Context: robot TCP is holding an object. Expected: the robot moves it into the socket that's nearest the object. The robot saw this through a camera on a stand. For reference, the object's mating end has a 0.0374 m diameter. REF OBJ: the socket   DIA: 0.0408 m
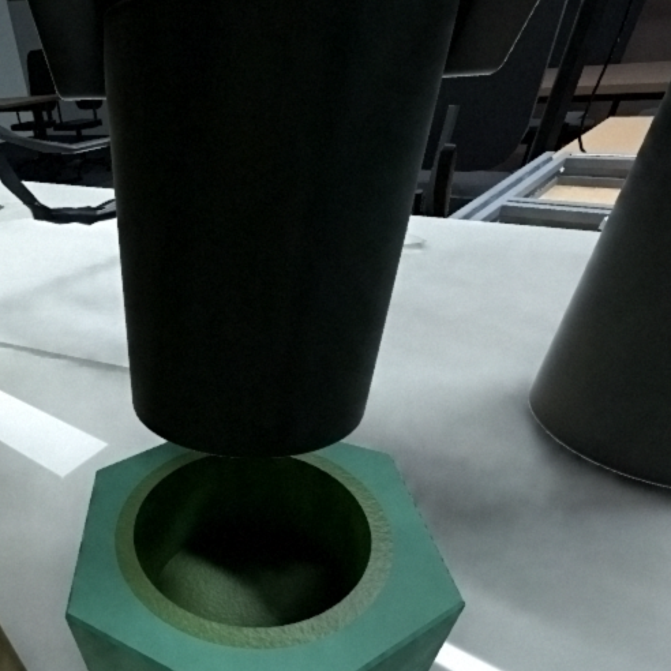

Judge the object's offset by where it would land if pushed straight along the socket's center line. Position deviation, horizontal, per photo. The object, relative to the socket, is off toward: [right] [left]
Left
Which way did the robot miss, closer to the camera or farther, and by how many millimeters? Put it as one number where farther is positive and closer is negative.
+10.5 mm
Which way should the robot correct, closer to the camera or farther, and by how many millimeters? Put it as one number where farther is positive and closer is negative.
-10.5 mm
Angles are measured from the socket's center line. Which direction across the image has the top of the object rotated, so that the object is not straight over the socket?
Right
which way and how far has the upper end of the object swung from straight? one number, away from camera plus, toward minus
+6°
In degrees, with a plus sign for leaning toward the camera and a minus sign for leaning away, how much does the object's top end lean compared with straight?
-6°
